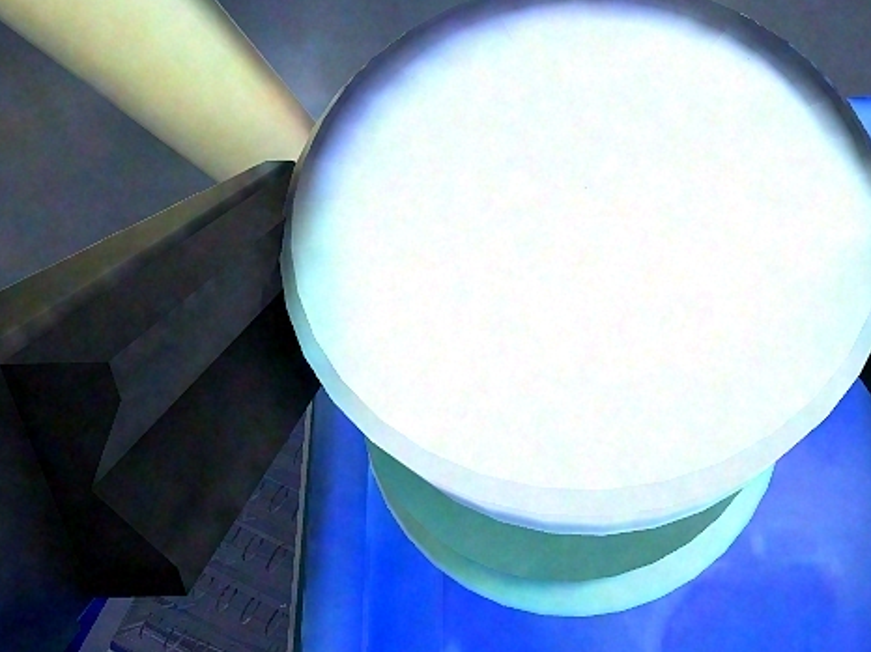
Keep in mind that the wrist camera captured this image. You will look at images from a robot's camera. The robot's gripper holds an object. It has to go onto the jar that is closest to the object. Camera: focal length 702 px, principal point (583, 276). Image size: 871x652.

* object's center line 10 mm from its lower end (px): (586, 232)

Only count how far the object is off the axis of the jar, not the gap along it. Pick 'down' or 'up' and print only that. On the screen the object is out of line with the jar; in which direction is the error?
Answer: up

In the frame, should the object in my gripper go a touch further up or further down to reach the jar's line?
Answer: down
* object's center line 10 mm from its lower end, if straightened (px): (587, 244)
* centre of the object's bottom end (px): (587, 269)
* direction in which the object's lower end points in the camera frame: [0.02, 0.43, 0.90]

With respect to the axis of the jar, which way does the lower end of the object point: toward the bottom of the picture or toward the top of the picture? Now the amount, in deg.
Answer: 9.1° down

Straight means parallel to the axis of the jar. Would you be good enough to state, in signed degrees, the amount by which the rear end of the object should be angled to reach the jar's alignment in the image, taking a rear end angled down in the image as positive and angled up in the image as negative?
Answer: +9.1°

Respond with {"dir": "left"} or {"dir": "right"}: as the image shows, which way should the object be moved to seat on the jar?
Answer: {"dir": "left"}
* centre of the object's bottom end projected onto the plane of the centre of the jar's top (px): (588, 289)

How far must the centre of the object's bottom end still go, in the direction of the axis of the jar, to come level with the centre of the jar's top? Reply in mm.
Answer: Unclear when looking along the axis: about 1 to 13 mm. A look from the side would settle it.
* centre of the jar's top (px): (567, 352)
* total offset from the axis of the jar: 9.8 mm
